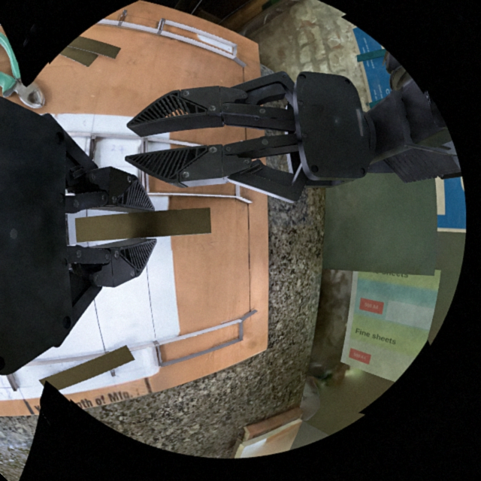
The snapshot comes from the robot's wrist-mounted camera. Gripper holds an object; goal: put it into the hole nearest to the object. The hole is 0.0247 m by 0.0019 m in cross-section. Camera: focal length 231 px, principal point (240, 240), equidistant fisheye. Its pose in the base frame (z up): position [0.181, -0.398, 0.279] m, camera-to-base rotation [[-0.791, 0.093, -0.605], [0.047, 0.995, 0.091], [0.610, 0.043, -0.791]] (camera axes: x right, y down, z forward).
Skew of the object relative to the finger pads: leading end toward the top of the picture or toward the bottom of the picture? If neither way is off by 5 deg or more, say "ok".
ok

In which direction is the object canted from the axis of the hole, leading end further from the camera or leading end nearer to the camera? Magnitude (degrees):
1 deg further

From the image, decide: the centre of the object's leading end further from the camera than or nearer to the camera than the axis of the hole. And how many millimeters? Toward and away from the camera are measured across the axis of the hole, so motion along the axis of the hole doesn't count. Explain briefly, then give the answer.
Leading end at (75, 230), hole at (67, 233)
Gap along the axis ≈ 7.0 mm
Pushed straight in, it lands at (69, 231)
Its miss has a component of 2.8 px further from the camera
Scale that way ≈ 0.47 px/mm
Offset = 2.8 / 0.47 = 6.0 mm
Answer: 6.0 mm further

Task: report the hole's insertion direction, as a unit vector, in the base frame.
[0.91, 0.00, -0.40]

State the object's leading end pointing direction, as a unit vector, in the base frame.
[0.90, 0.00, -0.43]
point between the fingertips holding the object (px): (142, 225)
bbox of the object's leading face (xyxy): [74, 218, 76, 243]
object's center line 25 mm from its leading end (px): (97, 228)
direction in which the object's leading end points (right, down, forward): [-0.98, 0.07, -0.21]
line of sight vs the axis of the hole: 61 deg
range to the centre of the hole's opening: 23.7 cm
